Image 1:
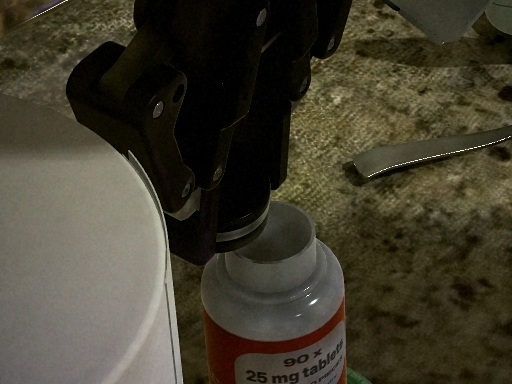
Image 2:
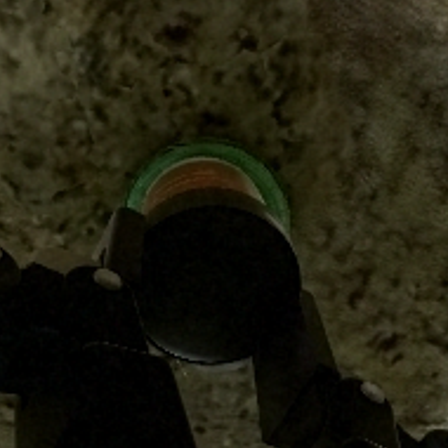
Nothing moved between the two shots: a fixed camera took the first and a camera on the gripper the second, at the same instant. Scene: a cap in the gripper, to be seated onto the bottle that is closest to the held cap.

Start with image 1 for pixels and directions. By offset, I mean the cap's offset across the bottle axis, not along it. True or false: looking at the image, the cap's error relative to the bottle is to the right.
False
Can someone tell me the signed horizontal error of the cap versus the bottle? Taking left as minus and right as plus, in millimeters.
-20 mm
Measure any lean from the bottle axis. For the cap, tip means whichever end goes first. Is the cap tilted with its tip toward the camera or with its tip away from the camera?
It's tilted 1.6° with its tip away from the camera.
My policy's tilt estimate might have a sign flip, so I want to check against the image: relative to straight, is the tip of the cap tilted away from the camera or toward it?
The tip is tilted away from the camera.
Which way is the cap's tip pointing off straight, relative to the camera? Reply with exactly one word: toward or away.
away
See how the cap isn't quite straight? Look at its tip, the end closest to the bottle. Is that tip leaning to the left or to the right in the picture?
Left
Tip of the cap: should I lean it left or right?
Right.
